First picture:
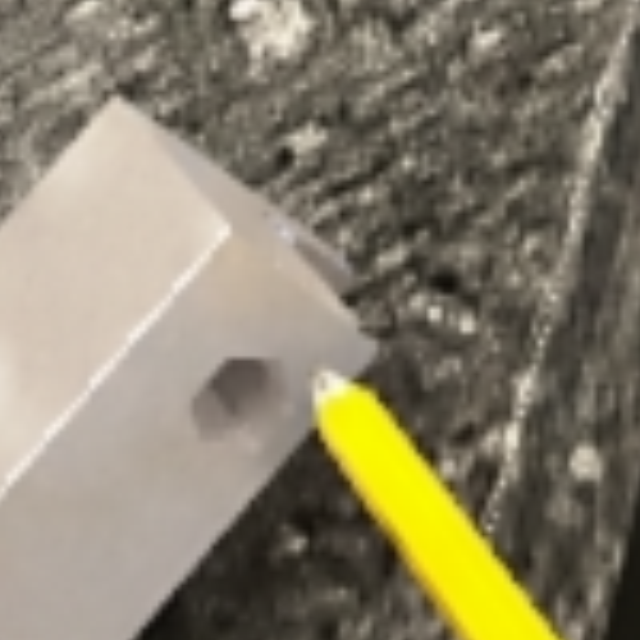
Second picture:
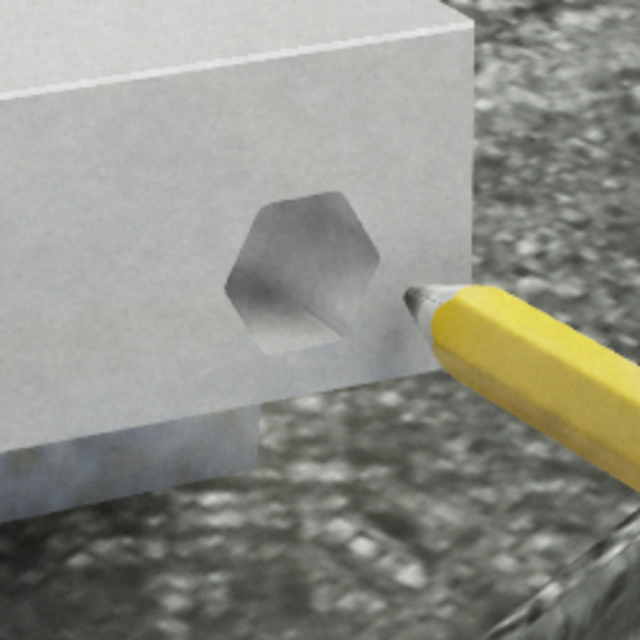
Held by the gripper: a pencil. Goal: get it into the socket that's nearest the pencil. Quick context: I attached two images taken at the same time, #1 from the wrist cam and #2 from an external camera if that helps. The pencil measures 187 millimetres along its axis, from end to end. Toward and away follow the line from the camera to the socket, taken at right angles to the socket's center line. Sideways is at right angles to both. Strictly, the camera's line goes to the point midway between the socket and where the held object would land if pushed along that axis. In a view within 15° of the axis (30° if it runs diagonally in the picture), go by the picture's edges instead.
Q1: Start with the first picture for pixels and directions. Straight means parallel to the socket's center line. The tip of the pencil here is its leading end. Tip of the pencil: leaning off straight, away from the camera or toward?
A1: Away
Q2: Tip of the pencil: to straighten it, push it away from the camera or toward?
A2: Toward
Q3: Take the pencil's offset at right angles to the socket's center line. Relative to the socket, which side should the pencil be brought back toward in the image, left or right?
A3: Left
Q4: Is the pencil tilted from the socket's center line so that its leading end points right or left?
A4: right
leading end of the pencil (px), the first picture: (312, 369)
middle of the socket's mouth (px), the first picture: (243, 405)
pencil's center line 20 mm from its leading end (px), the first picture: (380, 462)
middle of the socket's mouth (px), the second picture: (302, 273)
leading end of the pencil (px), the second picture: (412, 295)
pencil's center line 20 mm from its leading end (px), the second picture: (529, 364)
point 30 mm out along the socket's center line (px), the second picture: (487, 406)
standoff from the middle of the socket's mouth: 0.0021 m
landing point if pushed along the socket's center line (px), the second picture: (399, 287)
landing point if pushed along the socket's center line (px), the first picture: (305, 359)
